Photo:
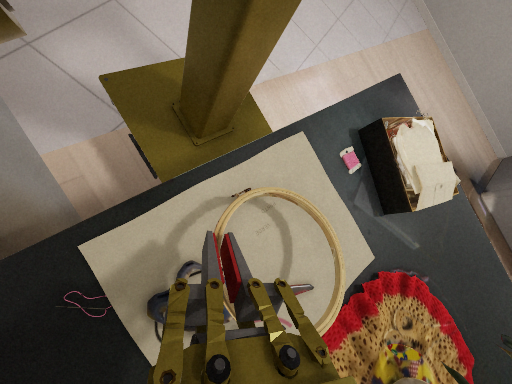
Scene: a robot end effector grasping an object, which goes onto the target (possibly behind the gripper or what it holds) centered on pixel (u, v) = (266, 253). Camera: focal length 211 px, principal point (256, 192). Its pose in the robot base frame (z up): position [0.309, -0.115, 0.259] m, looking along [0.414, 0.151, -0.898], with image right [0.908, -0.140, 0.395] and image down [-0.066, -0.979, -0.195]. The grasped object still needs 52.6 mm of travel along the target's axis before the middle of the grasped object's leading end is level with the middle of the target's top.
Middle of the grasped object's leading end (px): (280, 254)
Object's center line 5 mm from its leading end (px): (282, 253)
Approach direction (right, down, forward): [-0.40, 0.20, 0.90]
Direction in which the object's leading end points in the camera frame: [-0.41, 0.42, 0.81]
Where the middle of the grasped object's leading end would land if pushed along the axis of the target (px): (259, 251)
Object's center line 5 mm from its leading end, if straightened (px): (282, 254)
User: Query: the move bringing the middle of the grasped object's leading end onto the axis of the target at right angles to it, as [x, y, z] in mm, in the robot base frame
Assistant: [8.7, -4.8, 0.0]
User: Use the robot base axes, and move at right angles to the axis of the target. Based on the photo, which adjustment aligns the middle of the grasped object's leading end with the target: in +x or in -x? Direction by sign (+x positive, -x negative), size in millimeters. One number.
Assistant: 8.7
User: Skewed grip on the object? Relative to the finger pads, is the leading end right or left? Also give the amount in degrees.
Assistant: Hard to tell from this view: somewhere between 27 deg left and 3 deg right. A closer look or another angle would help.
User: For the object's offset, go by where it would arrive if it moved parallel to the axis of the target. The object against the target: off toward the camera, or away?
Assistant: toward the camera
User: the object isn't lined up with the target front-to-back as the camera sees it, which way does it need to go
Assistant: back, away from the camera
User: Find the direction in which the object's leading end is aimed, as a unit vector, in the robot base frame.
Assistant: [-0.06, -0.24, -0.97]
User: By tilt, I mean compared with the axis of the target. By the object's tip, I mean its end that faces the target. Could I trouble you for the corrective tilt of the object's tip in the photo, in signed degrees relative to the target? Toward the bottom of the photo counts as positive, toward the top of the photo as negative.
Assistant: -14°
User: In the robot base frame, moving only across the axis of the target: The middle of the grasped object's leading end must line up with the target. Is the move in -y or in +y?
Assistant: -y
